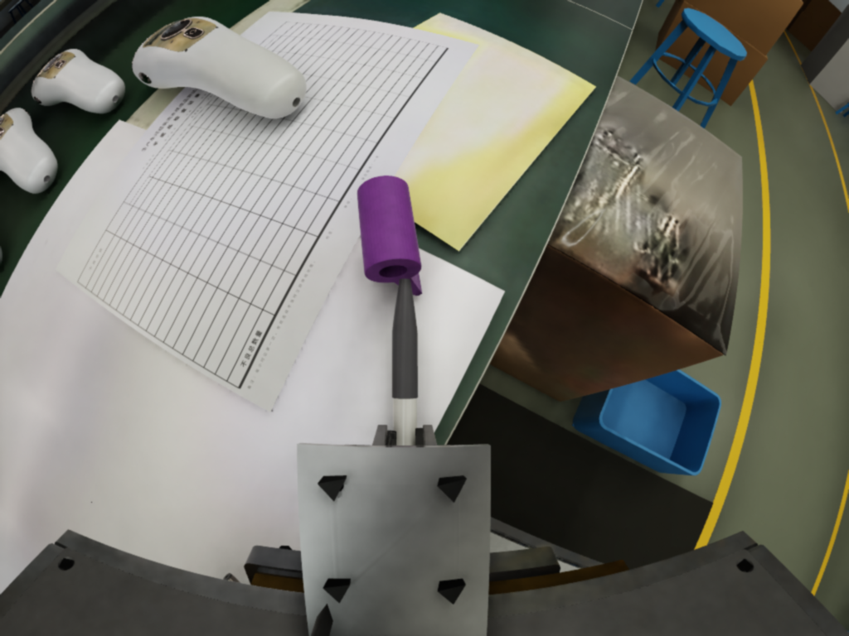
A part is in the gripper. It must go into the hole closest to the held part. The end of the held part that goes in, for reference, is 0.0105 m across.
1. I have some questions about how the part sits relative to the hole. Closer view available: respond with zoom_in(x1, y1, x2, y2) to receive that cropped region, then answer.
zoom_in(350, 230, 490, 370)
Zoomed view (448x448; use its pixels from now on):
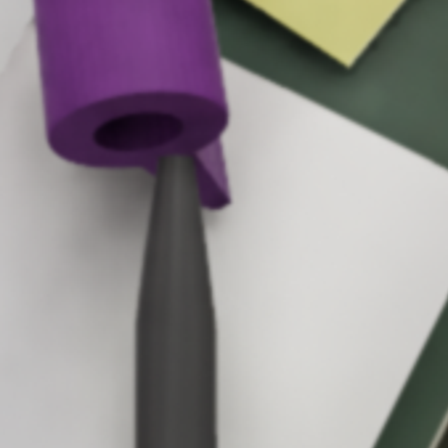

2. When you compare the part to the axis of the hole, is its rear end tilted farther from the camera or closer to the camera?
farther

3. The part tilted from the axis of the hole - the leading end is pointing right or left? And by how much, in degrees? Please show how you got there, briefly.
Leading end at (175, 156)
30 mm back along its center line: (175, 387)
If it were straight, that would be at (208, 379)
The difference has a component of 33.9 px left
At about 7.96 px/mm, that's 33.9 / 7.96 = 4.3 mm
Its rear end leans asin(4.3 / 30) = 8° that way, so its leading end points right
Answer: 8 degrees right

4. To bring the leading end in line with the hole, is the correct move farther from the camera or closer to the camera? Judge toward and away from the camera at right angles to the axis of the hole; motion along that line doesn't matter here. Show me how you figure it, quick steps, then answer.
Leading end at (175, 156), hole at (138, 132)
Gap along the axis ≈ 3.1 mm
Pushed straight in, it lands at (172, 134)
Its miss has a component of 6.7 px farther from the camera
Scale that way ≈ 3.08 px/mm
Offset = 6.7 / 3.08 = 2.2 mm
Answer: closer
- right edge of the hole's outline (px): (184, 125)
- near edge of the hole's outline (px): (135, 113)
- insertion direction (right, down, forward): [-0.15, -0.95, 0.28]
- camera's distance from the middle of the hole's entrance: 16.0 cm
